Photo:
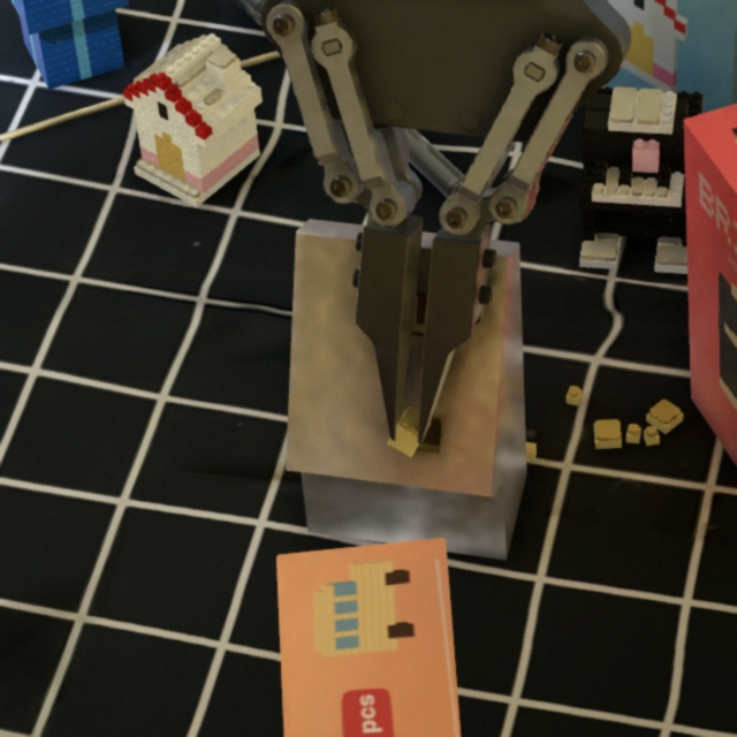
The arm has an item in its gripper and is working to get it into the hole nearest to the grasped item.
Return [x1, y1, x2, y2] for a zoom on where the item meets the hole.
[360, 350, 480, 470]
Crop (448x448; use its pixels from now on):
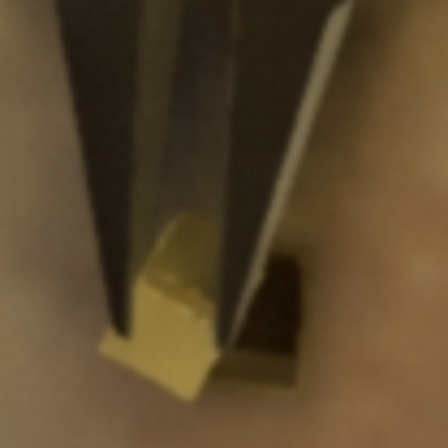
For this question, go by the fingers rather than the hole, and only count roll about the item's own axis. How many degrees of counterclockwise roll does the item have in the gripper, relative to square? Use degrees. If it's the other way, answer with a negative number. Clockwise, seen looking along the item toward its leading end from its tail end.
-22
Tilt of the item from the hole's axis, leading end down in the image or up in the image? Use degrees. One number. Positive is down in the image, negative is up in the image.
-5
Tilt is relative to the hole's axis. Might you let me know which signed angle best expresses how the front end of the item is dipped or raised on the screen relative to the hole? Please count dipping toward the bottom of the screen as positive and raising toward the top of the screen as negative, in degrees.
-5°
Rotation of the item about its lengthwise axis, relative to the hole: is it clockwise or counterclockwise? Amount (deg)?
24° clockwise
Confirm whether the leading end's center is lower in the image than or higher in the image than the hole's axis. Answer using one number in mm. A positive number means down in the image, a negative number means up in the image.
-3.7
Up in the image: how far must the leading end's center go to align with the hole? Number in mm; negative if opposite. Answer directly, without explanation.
-3.7
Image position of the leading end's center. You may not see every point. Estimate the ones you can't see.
[204, 270]
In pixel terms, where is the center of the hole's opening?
[232, 314]
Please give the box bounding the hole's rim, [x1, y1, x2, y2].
[162, 240, 304, 389]
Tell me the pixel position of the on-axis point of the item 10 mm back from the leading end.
[172, 325]
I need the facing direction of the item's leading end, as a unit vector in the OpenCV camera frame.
[0.24, -0.37, 0.90]
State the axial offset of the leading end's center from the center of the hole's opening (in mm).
1.5
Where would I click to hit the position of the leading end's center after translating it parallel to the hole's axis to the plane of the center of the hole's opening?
[209, 264]
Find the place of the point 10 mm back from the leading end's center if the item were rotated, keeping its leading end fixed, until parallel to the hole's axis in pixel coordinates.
[173, 313]
